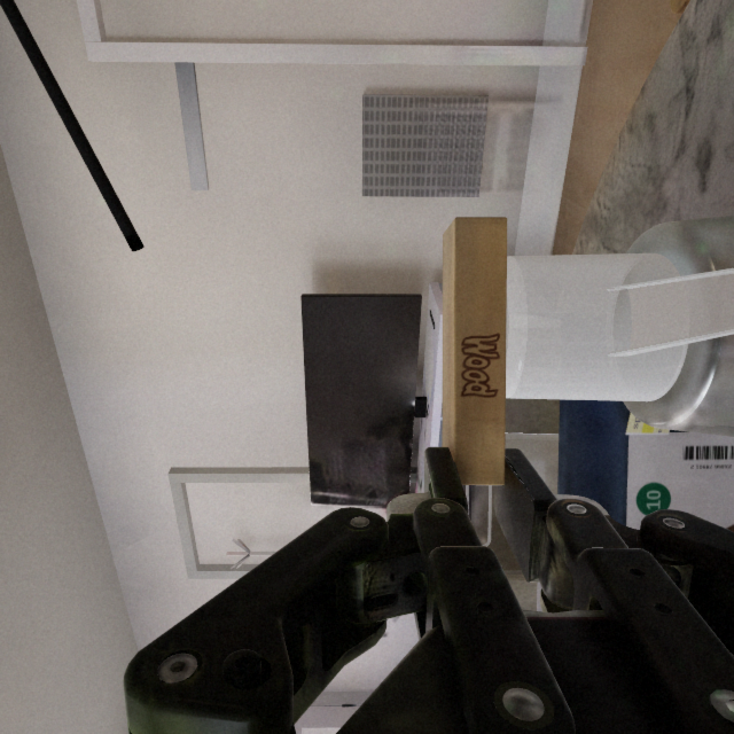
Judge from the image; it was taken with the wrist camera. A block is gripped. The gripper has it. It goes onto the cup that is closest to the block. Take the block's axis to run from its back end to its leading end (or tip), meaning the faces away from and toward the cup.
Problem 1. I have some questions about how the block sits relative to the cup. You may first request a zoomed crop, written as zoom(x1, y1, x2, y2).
zoom(290, 120, 720, 550)
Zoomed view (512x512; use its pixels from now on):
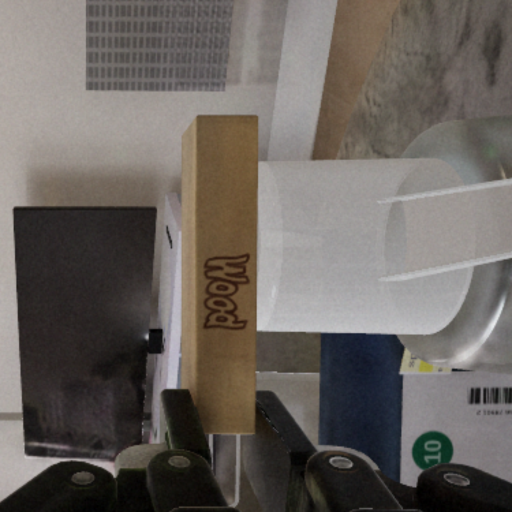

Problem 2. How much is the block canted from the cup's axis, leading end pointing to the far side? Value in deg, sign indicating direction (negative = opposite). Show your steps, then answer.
If it were straight, the block would be seen about 76° from end-on
It's seen about 77° from end-on
Its back end leans 77 - 76 = 1° to the far side, so its leading end points to the near side
Final answer: -1

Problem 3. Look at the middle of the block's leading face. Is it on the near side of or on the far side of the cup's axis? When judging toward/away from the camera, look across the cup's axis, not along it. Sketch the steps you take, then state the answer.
Leading end at (245, 275), cup at (241, 246)
Gap along the axis ≈ 1.4 mm
Pushed straight on, it lands at (250, 275)
Its miss has a component of 9.3 px to the near side
Scale that way ≈ 0.97 px/mm
Offset = 9.3 / 0.97 = 9.6 mm
Final answer: Near side

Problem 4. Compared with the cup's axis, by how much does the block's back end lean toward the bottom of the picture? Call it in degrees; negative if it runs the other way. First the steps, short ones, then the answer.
Leading end at (245, 275)
10 mm back along its center line: (205, 275)
If it were straight, that would be at (205, 275)
The difference has a component of 0.3 px toward the bottom of the picture
At about 3.99 px/mm, that's 0.3 / 3.99 = 0.1 mm
Its back end leans asin(0.1 / 10) = 1° that way, so its leading end points toward the top of the picture
Final answer: 1

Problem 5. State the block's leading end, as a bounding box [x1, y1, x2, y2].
[233, 114, 259, 435]

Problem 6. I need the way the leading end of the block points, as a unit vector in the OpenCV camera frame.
[1.00, -0.01, 0.00]
